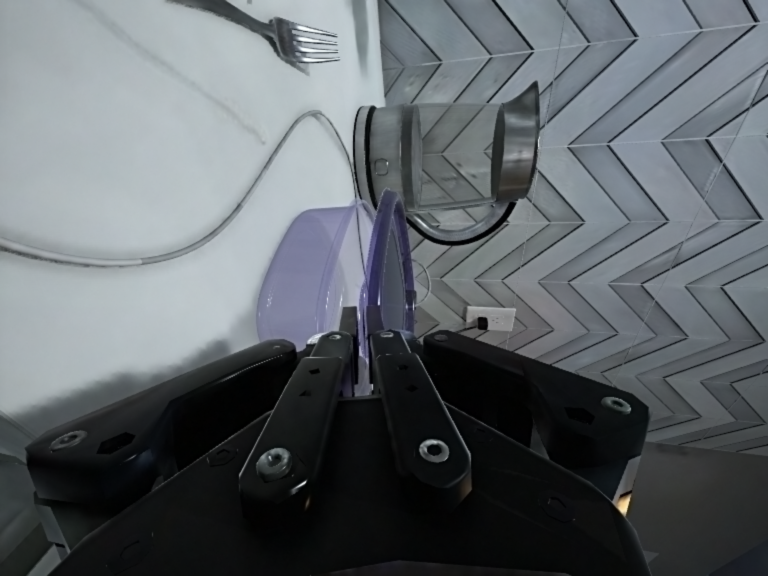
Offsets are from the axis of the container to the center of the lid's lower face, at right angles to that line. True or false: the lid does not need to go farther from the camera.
False
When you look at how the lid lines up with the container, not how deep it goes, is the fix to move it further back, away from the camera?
Yes
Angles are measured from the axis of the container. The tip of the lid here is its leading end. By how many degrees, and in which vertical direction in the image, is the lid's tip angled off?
3.4° down
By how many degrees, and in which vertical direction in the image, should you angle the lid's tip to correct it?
3.4° up
